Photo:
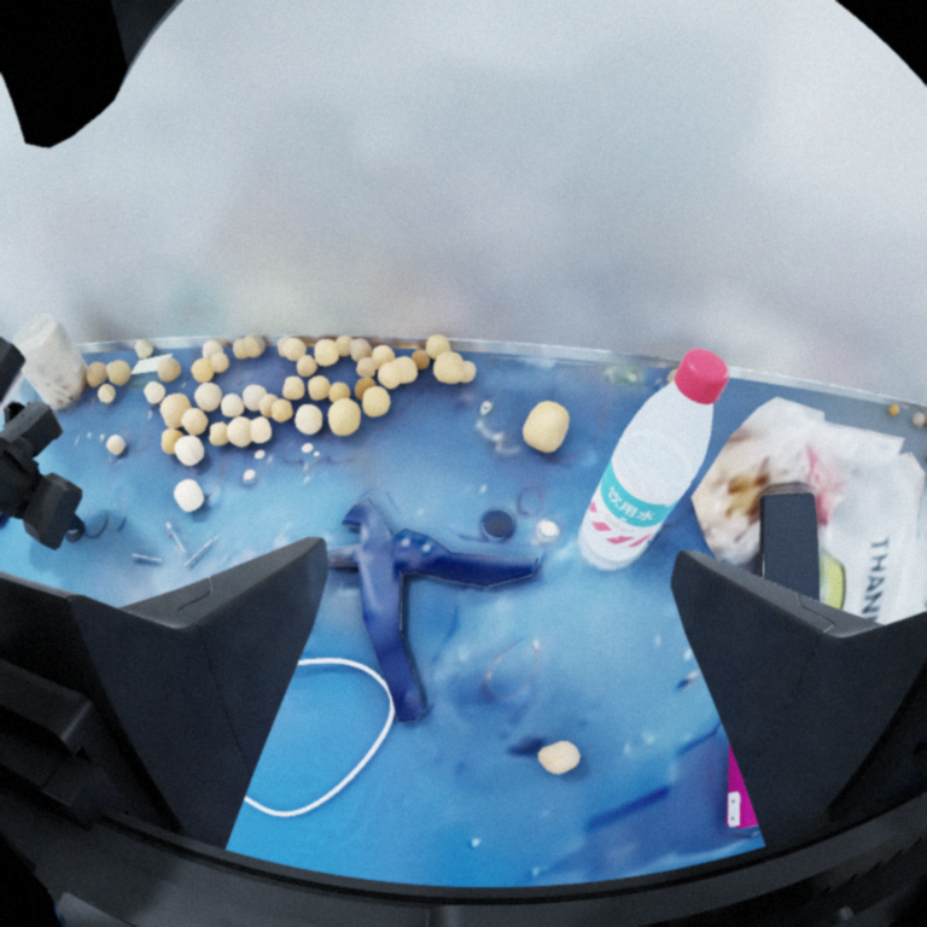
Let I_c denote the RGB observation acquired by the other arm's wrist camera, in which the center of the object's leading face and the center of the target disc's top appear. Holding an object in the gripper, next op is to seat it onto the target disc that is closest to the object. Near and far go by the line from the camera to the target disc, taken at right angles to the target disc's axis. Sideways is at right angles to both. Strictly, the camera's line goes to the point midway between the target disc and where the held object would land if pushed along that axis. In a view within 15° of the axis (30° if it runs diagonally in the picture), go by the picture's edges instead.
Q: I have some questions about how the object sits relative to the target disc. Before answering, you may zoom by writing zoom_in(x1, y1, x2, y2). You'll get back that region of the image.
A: zoom_in(20, 460, 150, 590)
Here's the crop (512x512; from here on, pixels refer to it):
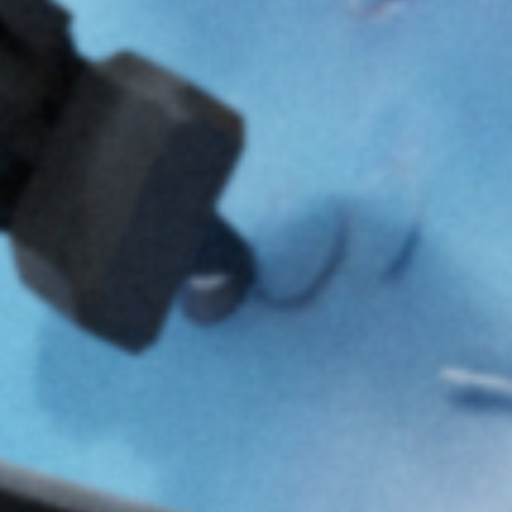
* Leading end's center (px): (216, 259)
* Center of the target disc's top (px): (214, 277)
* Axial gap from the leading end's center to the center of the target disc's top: 4.3 mm
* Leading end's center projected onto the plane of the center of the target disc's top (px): (225, 266)
